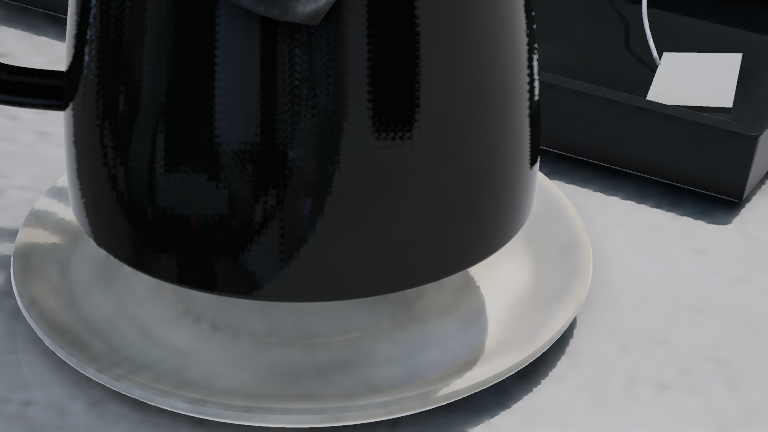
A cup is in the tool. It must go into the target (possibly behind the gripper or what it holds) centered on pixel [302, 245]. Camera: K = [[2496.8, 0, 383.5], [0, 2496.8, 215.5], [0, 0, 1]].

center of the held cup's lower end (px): [303, 189]
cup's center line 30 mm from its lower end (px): [302, 45]
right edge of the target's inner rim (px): [573, 242]
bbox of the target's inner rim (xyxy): [29, 114, 572, 403]
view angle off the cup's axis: 63°
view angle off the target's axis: 58°
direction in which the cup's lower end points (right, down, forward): [-0.01, 0.88, 0.47]
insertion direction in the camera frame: [-0.01, 0.85, 0.52]
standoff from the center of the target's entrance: 22.2 mm
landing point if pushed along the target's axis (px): [304, 287]
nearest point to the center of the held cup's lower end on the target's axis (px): [301, 148]
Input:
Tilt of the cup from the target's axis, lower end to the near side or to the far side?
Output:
near side
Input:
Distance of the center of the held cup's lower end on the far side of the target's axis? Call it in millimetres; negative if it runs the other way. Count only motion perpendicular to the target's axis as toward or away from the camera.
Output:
-15.6
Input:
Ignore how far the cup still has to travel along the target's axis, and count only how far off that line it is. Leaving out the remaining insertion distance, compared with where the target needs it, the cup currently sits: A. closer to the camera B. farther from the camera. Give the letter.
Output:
A
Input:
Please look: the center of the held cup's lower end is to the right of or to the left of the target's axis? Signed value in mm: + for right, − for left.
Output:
0.3
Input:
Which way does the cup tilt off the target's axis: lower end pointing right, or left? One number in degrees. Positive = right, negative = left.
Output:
0
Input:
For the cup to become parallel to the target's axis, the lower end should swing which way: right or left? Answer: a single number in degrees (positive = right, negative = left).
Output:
0
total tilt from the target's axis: 3°
